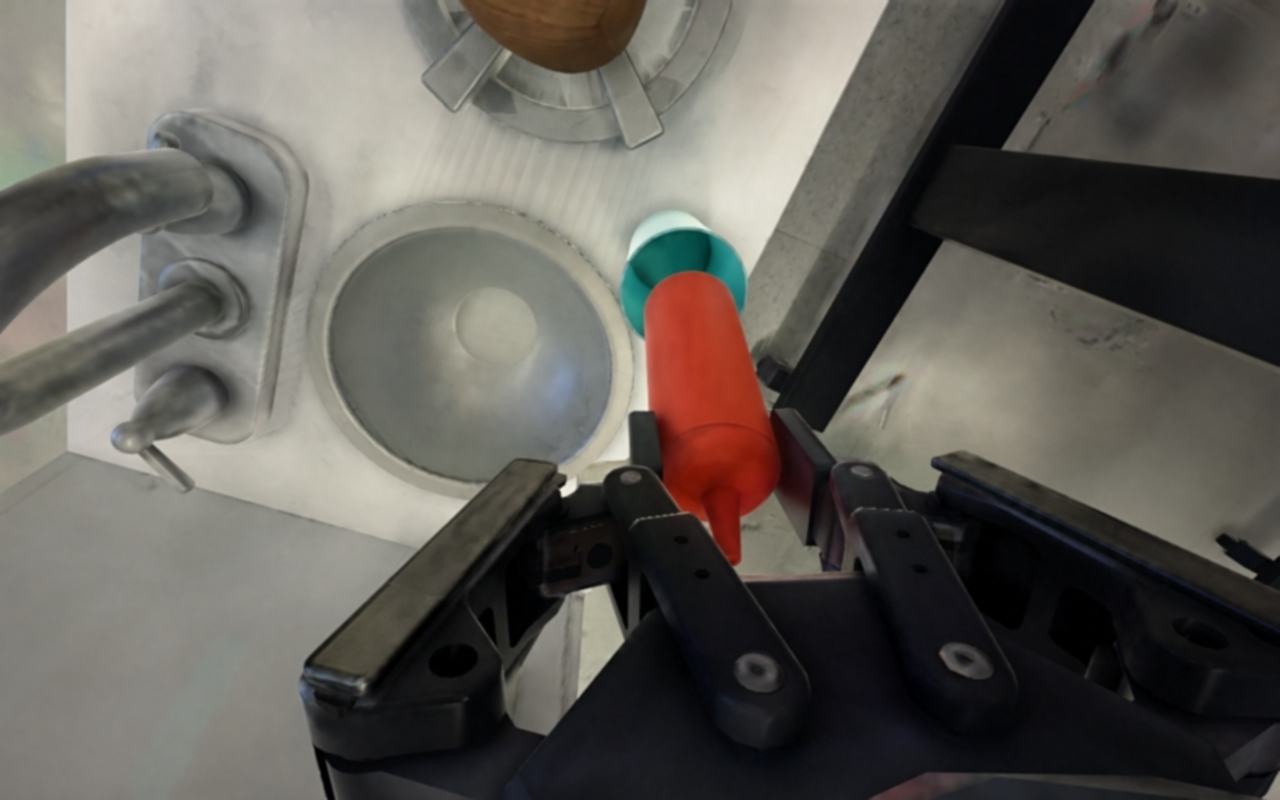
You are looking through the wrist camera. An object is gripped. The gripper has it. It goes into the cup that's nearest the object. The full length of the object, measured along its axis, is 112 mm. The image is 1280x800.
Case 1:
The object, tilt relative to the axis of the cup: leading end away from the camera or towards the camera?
towards

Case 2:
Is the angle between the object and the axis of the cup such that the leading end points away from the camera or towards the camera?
towards
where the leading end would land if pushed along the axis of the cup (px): x=688, y=307
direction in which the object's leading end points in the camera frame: [-0.02, -0.63, 0.77]
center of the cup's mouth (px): x=684, y=292
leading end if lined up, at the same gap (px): x=684, y=295
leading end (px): x=689, y=310

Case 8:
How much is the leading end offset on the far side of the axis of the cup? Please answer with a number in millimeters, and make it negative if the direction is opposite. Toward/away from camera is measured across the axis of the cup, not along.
6.1

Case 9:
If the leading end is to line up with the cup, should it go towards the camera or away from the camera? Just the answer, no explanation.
towards

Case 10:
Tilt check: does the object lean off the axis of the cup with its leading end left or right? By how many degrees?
5 deg right
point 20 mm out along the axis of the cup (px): x=689, y=309

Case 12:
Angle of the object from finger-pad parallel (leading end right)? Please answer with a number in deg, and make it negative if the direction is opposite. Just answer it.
1
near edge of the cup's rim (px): x=663, y=233
